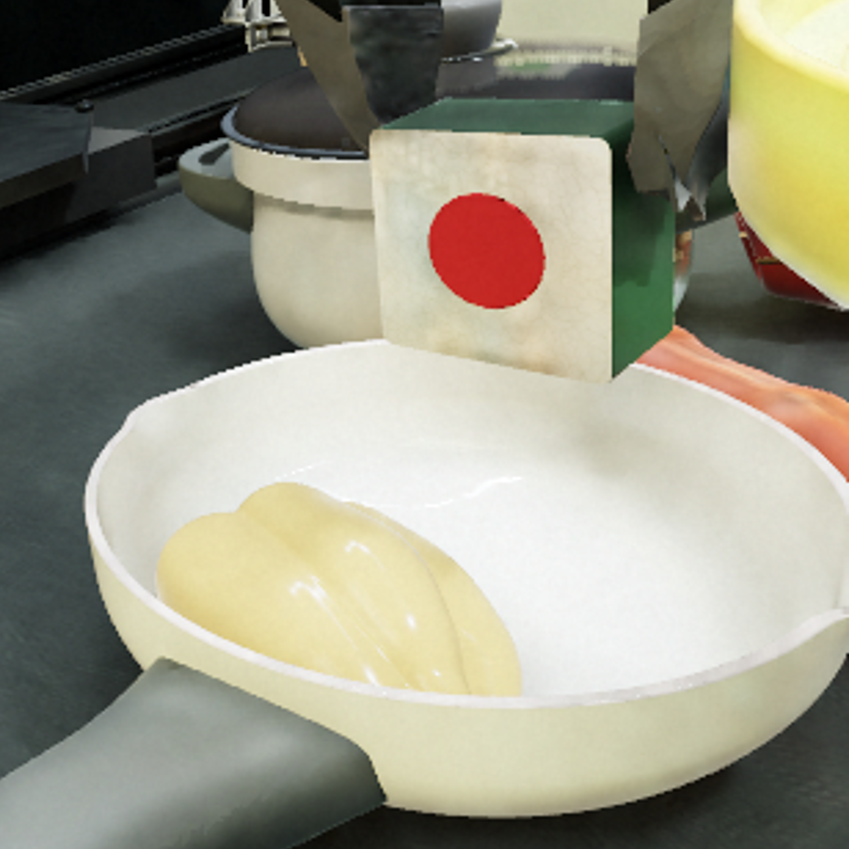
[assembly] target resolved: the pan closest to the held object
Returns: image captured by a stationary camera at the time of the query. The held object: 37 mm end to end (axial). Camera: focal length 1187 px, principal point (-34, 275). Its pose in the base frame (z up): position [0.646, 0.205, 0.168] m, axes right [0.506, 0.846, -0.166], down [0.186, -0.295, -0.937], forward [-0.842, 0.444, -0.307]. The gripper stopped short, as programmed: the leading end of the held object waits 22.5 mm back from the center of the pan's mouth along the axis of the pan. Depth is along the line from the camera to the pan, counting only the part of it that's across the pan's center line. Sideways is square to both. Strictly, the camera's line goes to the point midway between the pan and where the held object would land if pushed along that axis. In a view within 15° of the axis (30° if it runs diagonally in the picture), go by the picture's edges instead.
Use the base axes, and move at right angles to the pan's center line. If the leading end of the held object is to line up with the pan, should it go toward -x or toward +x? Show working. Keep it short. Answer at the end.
Move to the right ≈ -14.5 mm, along [0.79, 0.62, 0.00]
Move away from the viewer ≈ -5.4 mm, along [-0.62, 0.79, 0.00]
x: -14.5 × 0.79 + -5.4 × -0.62 = -8.1 mm
So: -x
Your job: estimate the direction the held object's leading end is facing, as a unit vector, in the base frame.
[0.01, 0.00, -1.00]
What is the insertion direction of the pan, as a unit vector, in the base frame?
[0.00, 0.00, -1.00]
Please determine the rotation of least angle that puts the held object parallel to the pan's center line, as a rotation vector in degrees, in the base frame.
[0, 1, 0]
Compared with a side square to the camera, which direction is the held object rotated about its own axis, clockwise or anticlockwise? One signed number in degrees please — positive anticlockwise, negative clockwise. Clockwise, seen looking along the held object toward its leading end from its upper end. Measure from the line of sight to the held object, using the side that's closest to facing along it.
-27
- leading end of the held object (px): (522, 340)
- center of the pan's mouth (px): (430, 478)
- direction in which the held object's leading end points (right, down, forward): [0.17, 0.94, 0.30]
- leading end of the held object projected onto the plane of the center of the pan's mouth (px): (525, 465)
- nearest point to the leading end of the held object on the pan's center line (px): (424, 355)
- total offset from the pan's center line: 15.5 mm
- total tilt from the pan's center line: 1°
